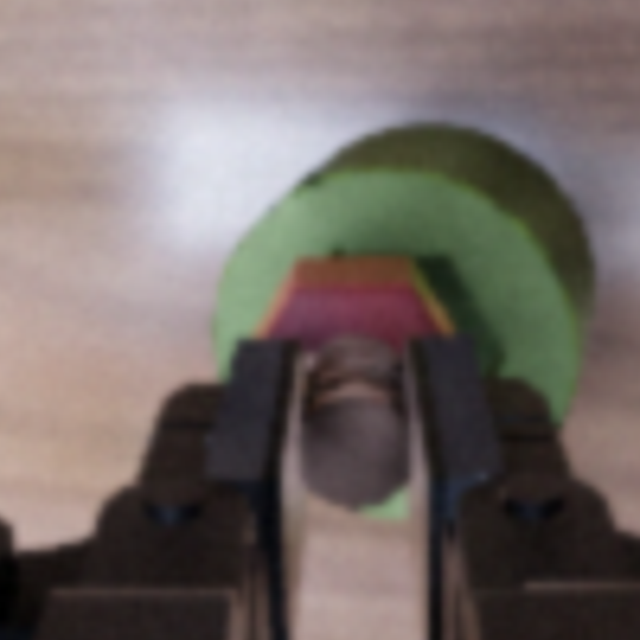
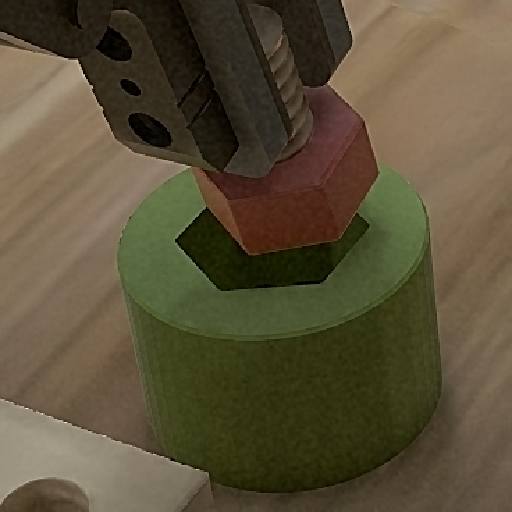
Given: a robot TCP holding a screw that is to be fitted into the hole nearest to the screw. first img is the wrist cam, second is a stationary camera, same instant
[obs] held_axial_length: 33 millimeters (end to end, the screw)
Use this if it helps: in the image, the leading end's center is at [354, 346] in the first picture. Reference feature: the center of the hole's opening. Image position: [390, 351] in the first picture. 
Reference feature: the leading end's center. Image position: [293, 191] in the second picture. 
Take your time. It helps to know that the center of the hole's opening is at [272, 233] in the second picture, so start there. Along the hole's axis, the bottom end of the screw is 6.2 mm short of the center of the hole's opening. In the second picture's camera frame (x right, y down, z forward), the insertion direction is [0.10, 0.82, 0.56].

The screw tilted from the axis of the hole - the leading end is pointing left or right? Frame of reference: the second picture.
right
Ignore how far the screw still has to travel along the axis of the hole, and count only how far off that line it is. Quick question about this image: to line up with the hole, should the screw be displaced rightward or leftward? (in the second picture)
It should be displaced leftward.
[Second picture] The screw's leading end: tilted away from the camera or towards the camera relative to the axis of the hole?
away
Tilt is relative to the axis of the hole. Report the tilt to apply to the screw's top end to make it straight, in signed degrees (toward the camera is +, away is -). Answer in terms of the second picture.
-10°
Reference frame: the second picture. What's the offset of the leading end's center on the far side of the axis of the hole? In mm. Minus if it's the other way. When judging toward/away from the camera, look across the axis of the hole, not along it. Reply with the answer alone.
1.0
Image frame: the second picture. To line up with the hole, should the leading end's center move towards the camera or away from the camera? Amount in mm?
1.0 mm towards
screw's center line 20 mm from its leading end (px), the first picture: [354, 410]
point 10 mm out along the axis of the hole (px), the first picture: [373, 379]
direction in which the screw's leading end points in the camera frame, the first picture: [-0.02, -0.24, 0.97]
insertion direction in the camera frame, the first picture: [0.20, -0.22, 0.95]
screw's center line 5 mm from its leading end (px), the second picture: [284, 168]
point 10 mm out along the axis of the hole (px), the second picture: [264, 178]
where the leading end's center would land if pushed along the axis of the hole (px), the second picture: [297, 225]
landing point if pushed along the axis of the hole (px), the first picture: [365, 330]
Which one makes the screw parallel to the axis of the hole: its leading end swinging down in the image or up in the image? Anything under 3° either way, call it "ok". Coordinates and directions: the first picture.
ok
